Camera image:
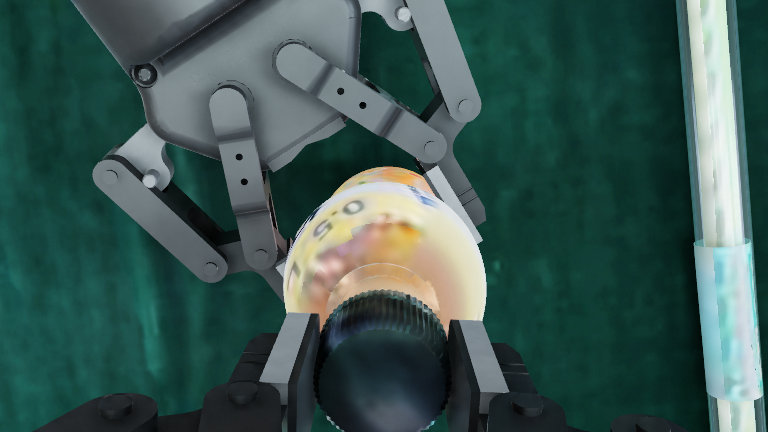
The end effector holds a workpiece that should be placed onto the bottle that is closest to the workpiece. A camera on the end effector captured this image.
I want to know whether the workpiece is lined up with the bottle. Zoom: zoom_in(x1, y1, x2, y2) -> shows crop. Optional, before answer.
zoom_in(280, 212, 500, 432)
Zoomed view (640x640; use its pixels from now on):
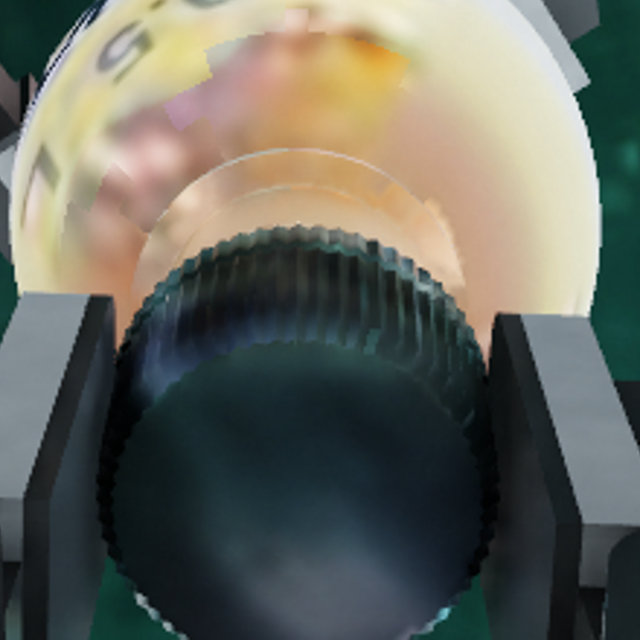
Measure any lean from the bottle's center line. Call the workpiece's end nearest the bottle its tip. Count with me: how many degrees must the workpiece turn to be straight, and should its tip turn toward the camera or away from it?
10 degrees, away from the camera.
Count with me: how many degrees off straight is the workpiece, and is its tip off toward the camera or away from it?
10 degrees, toward the camera.
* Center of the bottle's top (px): (297, 369)
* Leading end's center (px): (300, 399)
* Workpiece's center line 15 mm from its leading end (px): (297, 495)
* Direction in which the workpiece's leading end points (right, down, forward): [0.01, -0.28, 0.96]
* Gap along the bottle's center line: 7.4 mm
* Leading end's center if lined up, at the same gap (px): (296, 396)
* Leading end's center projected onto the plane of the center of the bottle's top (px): (300, 372)
